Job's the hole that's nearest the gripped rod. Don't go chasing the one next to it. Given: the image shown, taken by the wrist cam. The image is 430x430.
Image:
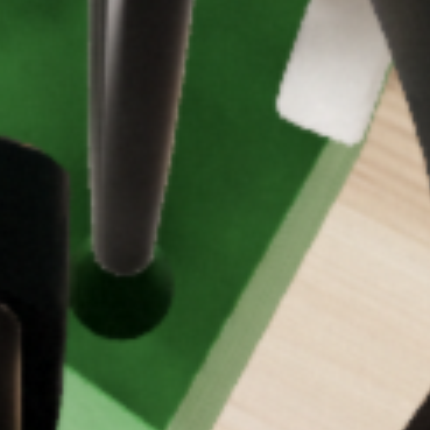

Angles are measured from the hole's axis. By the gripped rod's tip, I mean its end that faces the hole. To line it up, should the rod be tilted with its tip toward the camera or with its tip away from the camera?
Tilt it 18° with its tip away from the camera.

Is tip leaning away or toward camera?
toward
